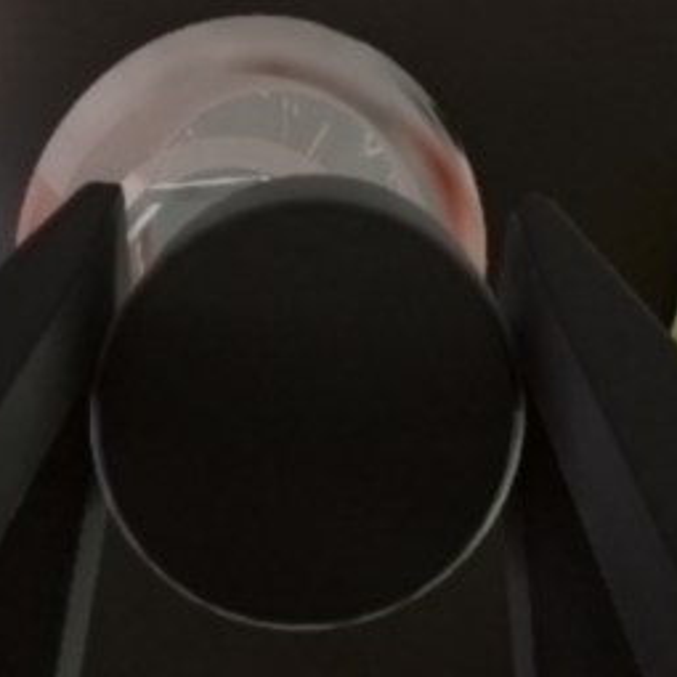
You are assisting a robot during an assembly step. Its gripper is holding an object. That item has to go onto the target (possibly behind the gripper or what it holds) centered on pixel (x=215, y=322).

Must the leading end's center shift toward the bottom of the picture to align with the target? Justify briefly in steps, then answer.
Leading end at [309, 375], target at [215, 322]
Gap along the axis ≈ 15.6 mm
Pushed straight on, it lands at [310, 345]
Its miss has a component of 22.4 px toward the bottom of the picture
Scale that way ≈ 10.65 px/mm
Offset = 22.4 / 10.65 = 2.1 mm
So: No
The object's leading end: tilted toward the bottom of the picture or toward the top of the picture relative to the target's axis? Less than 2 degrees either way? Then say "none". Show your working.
Leading end at [309, 375]
10 mm back along its center line: [308, 407]
If it were straight, that would be at [308, 398]
The difference has a component of 9.0 px toward the bottom of the picture
At about 13.15 px/mm, that's 9.0 / 13.15 = 0.7 mm
Its tail end leans asin(0.7 / 10) = 4° that way, so its leading end points toward the top of the picture
So: Up
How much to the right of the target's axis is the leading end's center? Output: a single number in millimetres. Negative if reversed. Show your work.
Leading end at [309, 375], target at [215, 322]
Gap along the axis ≈ 15.6 mm
Pushed straight on, it lands at [310, 345]
Its miss has a component of 95.4 px right
Scale that way ≈ 11.24 px/mm
Offset = 95.4 / 11.24 = 8.5 mm
So: 8.5
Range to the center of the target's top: 12.7 cm
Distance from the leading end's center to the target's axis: 8.7 mm
